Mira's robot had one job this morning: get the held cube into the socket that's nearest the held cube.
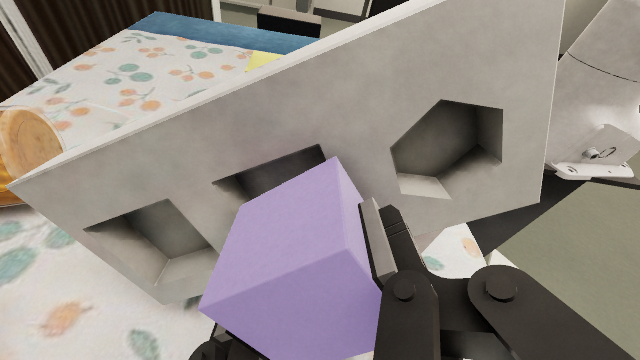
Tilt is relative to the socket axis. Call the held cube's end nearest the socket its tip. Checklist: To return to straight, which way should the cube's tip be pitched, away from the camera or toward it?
The tip should be pitched 2° toward the camera.

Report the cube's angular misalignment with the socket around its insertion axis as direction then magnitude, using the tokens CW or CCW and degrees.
CCW 9

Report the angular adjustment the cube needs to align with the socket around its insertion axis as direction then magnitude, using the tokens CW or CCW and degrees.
CW 9

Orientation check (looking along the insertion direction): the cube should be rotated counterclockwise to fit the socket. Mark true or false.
False

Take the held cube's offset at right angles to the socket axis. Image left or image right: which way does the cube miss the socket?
Image right

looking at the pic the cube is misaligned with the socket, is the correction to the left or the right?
to the left

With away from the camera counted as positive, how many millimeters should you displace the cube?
-5 mm

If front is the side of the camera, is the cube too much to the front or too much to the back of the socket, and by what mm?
Too much to the back, 5 mm.

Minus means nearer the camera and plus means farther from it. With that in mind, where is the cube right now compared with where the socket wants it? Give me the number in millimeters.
+5 mm
